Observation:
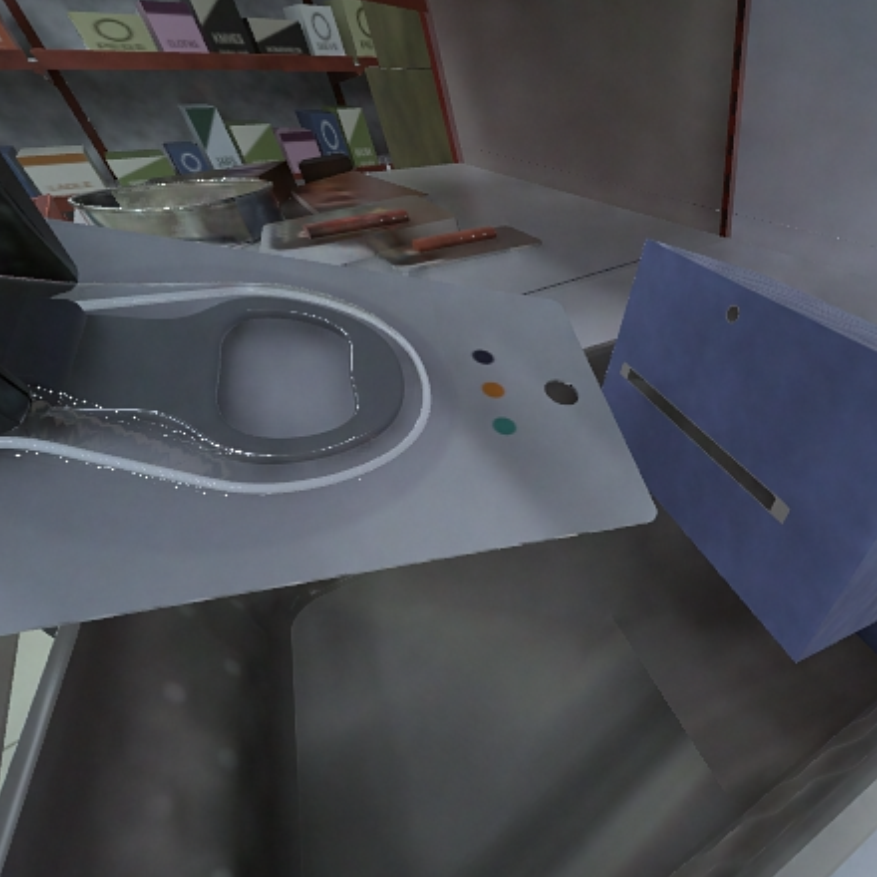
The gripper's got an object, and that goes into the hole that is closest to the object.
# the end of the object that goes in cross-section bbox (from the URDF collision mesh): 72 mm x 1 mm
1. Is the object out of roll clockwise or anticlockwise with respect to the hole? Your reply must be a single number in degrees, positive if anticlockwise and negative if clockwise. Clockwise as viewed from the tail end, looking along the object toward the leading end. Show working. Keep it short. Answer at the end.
Across its leading end, its midline runs from (560, 302) to (659, 518)
Matched to the hole, that would run from (548, 338) to (683, 478)
So it's rolled about 19° clockwise
Final answer: -19

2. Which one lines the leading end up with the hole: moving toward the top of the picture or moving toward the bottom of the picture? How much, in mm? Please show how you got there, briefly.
Leading end at (602, 394), hole at (688, 427)
Gap along the axis ≈ 34.5 mm
Pushed straight in, it lands at (703, 398)
Its miss has a component of 28.7 px toward the top of the picture
Scale that way ≈ 3.34 px/mm
Offset = 28.7 / 3.34 = 8.6 mm
Final answer: Down, 8.6 mm

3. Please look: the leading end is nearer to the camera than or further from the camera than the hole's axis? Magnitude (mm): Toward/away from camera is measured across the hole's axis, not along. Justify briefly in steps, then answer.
Leading end at (602, 394), hole at (688, 427)
Gap along the axis ≈ 34.5 mm
Pushed straight in, it lands at (703, 398)
Its miss has a component of 15.1 px nearer to the camera
Scale that way ≈ 2.24 px/mm
Offset = 15.1 / 2.24 = 6.7 mm
Final answer: Nearer, 6.7 mm

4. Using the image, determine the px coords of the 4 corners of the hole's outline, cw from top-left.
(630, 367), (776, 497), (769, 511), (626, 378)

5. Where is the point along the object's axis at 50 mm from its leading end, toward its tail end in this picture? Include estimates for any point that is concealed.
(364, 385)

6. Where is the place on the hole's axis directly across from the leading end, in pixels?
(588, 428)

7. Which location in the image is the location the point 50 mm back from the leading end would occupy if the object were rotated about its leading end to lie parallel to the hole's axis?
(364, 383)
